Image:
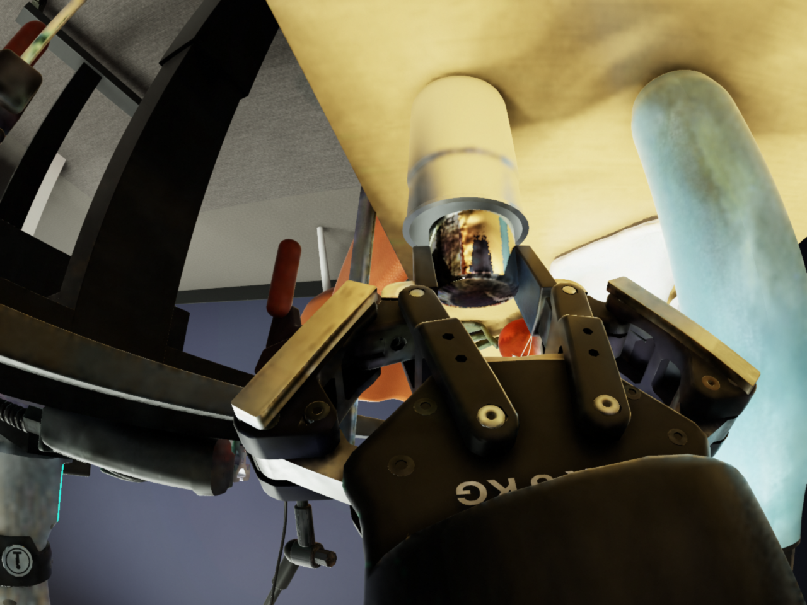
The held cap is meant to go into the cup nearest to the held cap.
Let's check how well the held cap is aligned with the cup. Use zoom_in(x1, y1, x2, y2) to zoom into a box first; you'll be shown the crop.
zoom_in(360, 90, 610, 340)
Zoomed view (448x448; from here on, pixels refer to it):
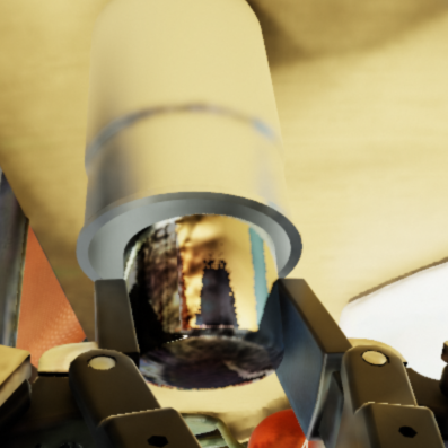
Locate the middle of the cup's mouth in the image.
(189, 252)
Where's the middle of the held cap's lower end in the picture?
(199, 252)
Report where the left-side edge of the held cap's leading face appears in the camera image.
(123, 256)
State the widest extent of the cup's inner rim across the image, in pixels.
201 px
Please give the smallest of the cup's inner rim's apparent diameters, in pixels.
102 px
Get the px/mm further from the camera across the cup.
2.0
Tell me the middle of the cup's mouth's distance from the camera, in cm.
18.7 cm
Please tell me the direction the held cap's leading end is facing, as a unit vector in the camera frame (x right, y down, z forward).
[0.02, -0.94, 0.34]
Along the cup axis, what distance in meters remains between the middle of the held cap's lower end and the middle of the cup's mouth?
0.0027 m
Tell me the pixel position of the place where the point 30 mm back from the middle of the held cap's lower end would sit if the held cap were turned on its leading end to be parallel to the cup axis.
(203, 365)
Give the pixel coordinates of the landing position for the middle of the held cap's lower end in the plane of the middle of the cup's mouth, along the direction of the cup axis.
(198, 242)
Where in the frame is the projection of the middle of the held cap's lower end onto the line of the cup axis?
(189, 262)
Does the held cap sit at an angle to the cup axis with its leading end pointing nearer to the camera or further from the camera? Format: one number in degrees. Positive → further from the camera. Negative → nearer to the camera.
0
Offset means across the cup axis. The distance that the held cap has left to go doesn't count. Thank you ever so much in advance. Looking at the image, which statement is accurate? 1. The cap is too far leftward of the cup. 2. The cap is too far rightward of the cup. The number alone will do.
2
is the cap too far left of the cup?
no
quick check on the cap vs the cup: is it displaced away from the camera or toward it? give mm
toward the camera, 4.8 mm
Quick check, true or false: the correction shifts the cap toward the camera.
False
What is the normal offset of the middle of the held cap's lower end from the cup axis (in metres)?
0.0054 m
